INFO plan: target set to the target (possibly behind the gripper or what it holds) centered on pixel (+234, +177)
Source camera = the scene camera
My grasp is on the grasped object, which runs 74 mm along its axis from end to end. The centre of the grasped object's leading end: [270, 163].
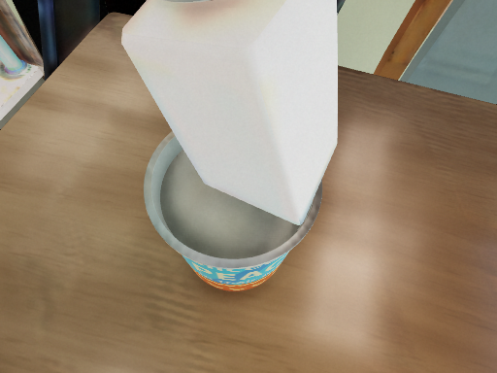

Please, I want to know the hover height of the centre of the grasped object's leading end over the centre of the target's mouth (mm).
10.1
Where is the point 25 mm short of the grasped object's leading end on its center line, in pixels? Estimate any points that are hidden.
[258, 116]
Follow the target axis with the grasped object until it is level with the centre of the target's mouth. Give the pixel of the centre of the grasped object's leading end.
[267, 177]
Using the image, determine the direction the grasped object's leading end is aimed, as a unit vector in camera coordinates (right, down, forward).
[0.21, 0.43, 0.88]
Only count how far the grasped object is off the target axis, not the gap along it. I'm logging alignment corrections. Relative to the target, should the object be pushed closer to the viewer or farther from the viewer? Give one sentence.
It should be pushed closer to the viewer.
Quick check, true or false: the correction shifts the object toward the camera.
True
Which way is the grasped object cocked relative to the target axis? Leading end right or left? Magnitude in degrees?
14° right
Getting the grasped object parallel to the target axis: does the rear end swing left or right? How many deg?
14° right
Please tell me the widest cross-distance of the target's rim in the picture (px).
163
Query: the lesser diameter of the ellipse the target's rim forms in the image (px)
142
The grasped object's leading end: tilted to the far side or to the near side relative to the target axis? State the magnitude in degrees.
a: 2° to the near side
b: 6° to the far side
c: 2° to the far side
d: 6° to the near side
c
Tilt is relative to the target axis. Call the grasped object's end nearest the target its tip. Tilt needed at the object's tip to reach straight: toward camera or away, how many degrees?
Toward, 2°
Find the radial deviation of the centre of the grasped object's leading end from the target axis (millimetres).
12.6
